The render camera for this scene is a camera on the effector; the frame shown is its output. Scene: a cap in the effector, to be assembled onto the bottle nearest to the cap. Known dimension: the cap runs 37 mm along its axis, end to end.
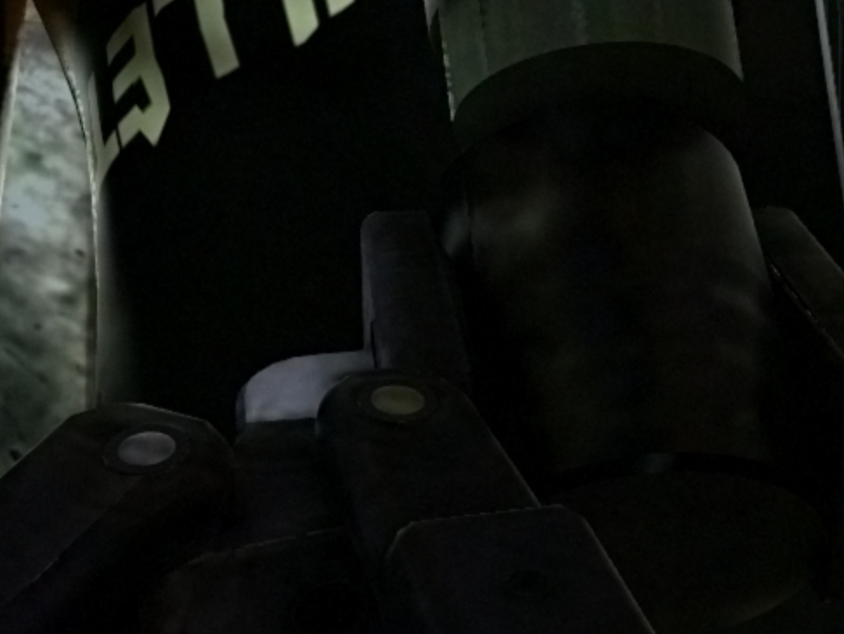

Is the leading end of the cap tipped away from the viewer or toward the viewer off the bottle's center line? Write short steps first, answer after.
If it were straight, the cap would be seen about 65° from end-on
It's seen about 51° from end-on
Its back end leans 65 - 51 = 14° toward the viewer, so its leading end points away from the viewer
Answer: Away
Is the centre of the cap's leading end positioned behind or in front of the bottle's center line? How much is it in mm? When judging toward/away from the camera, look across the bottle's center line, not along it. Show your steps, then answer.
Leading end at [582, 211], bottle at [597, 116]
Gap along the axis ≈ 5.4 mm
Pushed straight on, it lands at [576, 163]
Its miss has a component of 43.6 px away from the viewer
Scale that way ≈ 4.72 px/mm
Offset = 43.6 / 4.72 = 9.2 mm
Answer: 9.2 mm behind
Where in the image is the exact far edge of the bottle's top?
[605, 180]
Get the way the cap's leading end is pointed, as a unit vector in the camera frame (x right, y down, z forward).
[-0.01, -0.71, 0.71]
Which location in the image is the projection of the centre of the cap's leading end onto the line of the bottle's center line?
[604, 167]
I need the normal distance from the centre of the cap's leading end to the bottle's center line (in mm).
9.6
